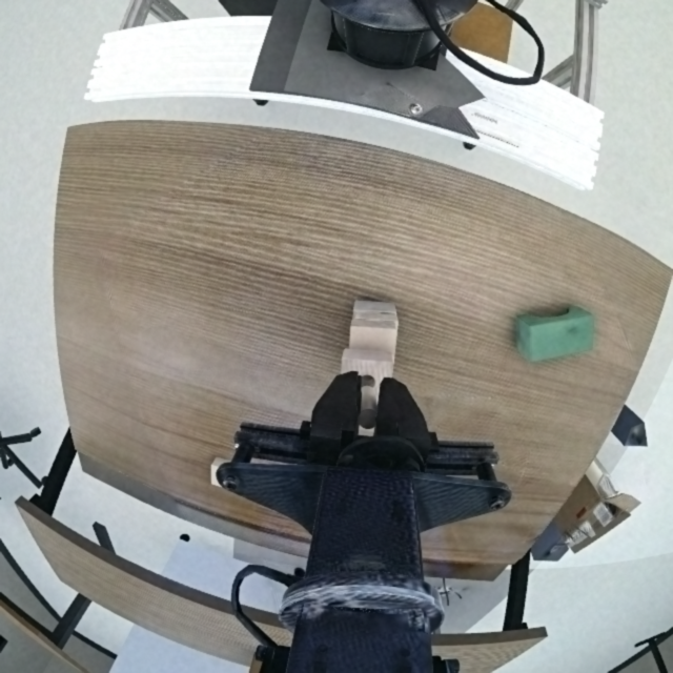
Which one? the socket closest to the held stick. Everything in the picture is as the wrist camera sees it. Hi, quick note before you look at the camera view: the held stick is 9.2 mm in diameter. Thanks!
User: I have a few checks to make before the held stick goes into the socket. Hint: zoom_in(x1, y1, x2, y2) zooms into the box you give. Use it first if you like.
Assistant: zoom_in(320, 350, 430, 460)
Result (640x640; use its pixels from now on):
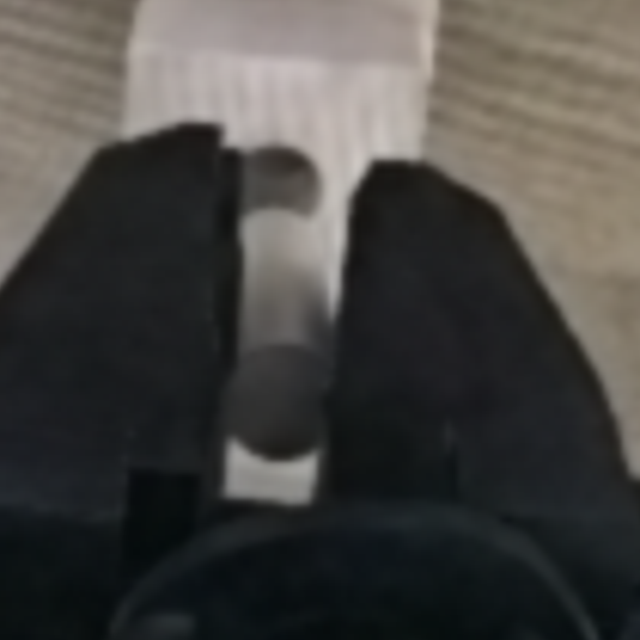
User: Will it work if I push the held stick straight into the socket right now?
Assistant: Not yet. Tilt the held stick's back end 15 degrees away from the camera, pivoting on its leading end. Then push it straight in.
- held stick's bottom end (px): (274, 253)
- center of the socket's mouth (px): (274, 190)
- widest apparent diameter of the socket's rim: 94 px
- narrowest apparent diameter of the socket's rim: 84 px
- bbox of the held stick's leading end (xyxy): [226, 206, 321, 300]
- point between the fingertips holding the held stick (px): (283, 267)
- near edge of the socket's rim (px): (276, 147)
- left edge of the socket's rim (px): (226, 189)
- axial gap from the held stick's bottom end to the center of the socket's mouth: 13.1 mm
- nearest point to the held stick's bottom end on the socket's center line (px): (271, 252)
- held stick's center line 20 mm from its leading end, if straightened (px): (269, 363)
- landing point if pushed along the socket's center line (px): (276, 192)
